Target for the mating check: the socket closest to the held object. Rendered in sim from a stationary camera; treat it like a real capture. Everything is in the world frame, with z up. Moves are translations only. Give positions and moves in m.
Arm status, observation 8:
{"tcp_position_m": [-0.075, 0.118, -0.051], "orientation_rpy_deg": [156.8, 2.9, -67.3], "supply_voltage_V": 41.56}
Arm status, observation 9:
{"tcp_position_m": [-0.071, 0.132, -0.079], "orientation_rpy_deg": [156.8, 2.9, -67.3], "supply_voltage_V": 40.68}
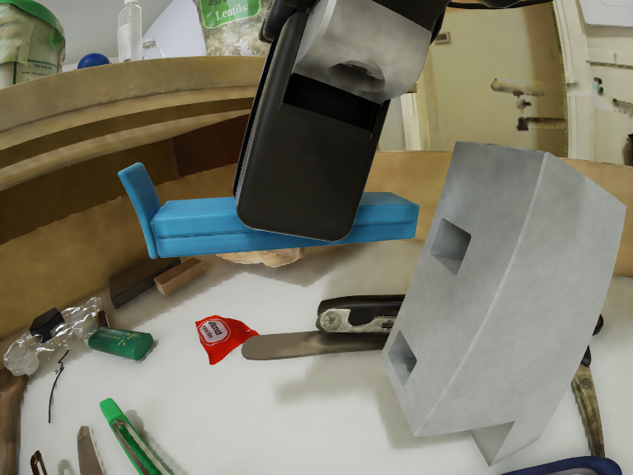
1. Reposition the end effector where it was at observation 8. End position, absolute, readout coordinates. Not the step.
[-0.075, 0.118, -0.051]
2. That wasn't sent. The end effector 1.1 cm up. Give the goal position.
[-0.071, 0.132, -0.068]
